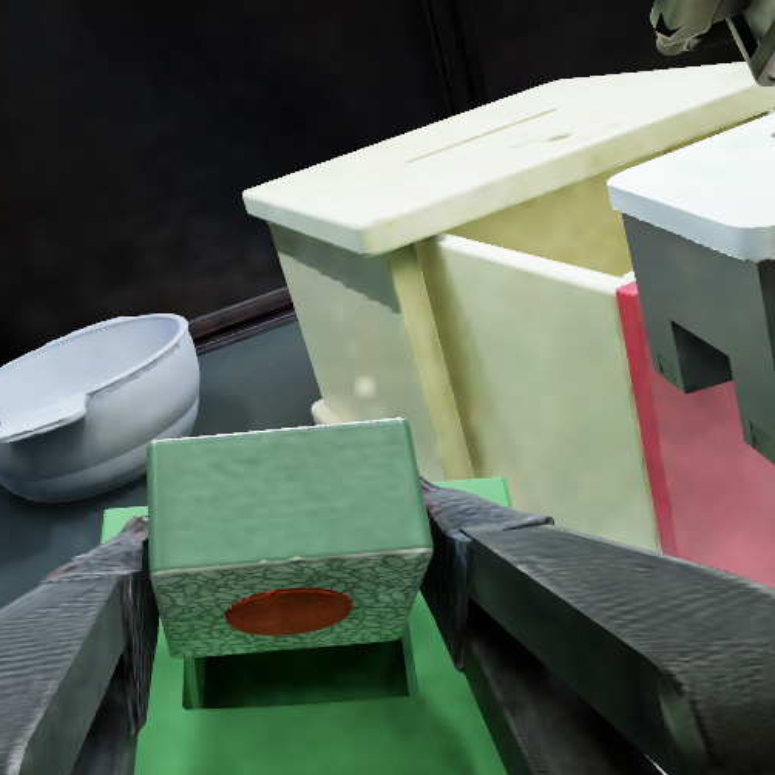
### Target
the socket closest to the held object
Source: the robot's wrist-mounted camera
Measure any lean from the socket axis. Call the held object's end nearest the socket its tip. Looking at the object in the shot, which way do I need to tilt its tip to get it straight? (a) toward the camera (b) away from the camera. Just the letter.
a
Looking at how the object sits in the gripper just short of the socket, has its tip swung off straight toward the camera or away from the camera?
Its tip has swung 12° away from the camera.
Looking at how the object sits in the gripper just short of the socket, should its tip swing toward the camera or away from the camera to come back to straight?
Its tip should swing 12° toward the camera.
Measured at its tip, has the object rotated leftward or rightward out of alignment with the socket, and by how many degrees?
Leftward, 4°
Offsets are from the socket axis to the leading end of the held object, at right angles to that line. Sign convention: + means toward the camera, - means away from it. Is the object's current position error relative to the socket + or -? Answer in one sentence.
The error is -.
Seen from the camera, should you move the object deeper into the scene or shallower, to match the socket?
Shallower
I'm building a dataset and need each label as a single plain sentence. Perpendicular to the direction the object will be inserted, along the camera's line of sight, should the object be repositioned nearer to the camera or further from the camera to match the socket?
It should be repositioned nearer to the camera.
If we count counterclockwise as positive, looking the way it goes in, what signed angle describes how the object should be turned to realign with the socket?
-3°
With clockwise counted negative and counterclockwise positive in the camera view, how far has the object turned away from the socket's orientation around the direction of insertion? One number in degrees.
+3°
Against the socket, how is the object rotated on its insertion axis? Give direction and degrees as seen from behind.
Anticlockwise 3°
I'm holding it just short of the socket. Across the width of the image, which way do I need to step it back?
To the right.
